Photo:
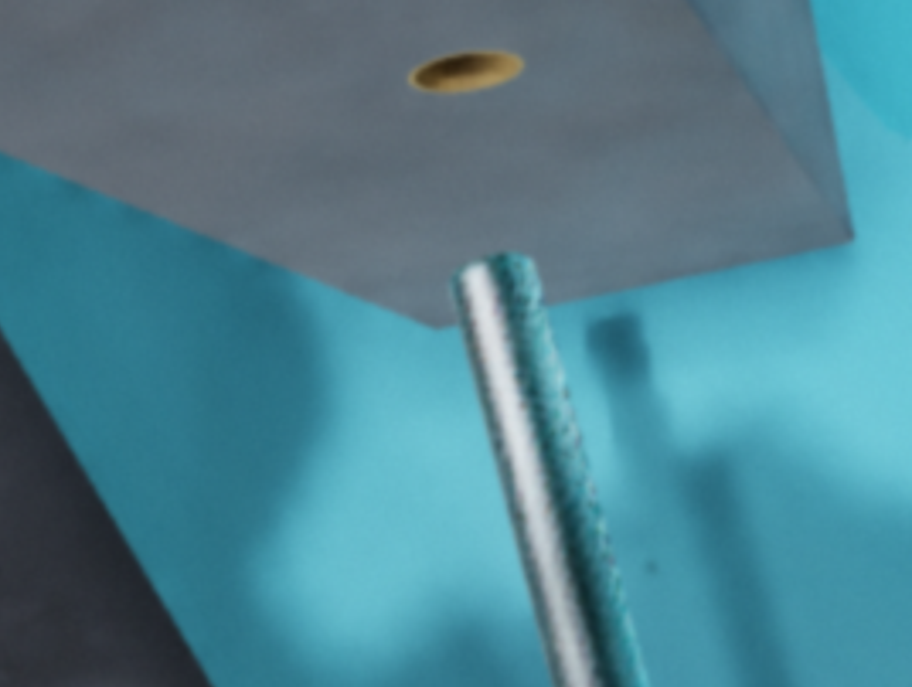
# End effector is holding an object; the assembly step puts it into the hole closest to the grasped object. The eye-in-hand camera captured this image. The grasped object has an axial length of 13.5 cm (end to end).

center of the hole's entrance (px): (466, 72)
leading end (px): (489, 264)
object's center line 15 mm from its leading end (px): (552, 507)
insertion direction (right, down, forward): [-0.15, -0.97, 0.19]
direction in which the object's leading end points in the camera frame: [-0.26, -0.94, 0.21]
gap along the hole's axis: 10.9 mm
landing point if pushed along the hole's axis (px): (463, 92)
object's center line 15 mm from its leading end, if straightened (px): (525, 513)
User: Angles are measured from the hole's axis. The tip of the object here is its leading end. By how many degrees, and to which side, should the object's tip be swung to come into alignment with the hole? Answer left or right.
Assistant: 6 degrees, right
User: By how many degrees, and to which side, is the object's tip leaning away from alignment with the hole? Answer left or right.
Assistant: 6 degrees, left
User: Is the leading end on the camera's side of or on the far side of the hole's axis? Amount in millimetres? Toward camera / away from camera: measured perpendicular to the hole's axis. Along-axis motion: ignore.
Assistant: 3.4 mm to the far side
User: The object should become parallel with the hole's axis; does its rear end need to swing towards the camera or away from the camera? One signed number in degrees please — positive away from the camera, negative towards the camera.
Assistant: 1
